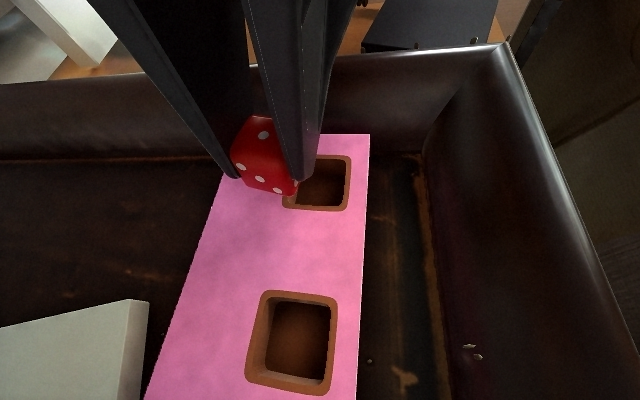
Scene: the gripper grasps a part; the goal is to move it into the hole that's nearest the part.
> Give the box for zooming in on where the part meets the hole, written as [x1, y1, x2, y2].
[170, 90, 360, 280]
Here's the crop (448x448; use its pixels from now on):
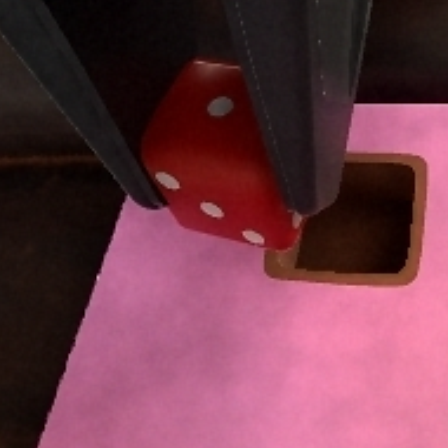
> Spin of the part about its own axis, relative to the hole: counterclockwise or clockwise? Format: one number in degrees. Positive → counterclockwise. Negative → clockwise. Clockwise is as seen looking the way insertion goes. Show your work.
Across its bottom, its midline runs from (205, 185) to (315, 210)
Matched to the hole, that would run from (201, 195) to (319, 200)
So it's rolled about 11° clockwise
Answer: -11
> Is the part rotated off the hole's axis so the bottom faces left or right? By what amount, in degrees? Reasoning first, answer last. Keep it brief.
Bottom at (259, 197)
10 mm back along its center line: (235, 140)
If it were straight, that would be at (233, 144)
The difference has a component of 3.2 px right
At about 9.55 px/mm, that's 3.2 / 9.55 = 0.3 mm
Its top leans asin(0.3 / 10) = 2° that way, so its bottom points left
Answer: Left, 2 deg
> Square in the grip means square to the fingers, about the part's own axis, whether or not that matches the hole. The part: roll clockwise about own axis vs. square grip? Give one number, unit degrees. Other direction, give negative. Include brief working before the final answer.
Across its bottom, its midline runs from (205, 185) to (315, 210)
Square in the fingers, that would run from (201, 196) to (319, 199)
So it's rolled about 12° clockwise
Answer: 12
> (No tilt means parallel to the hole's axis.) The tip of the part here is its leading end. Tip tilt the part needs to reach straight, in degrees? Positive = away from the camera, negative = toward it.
+3°
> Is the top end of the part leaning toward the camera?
No
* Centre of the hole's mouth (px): (347, 214)
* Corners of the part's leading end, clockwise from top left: (230, 142), (337, 163), (292, 261), (178, 233)
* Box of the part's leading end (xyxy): [178, 142, 337, 261]
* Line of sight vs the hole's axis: 33 deg
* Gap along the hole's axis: 10.0 mm
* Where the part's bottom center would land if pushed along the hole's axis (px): (280, 239)
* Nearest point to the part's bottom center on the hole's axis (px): (334, 170)
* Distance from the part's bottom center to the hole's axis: 9.6 mm
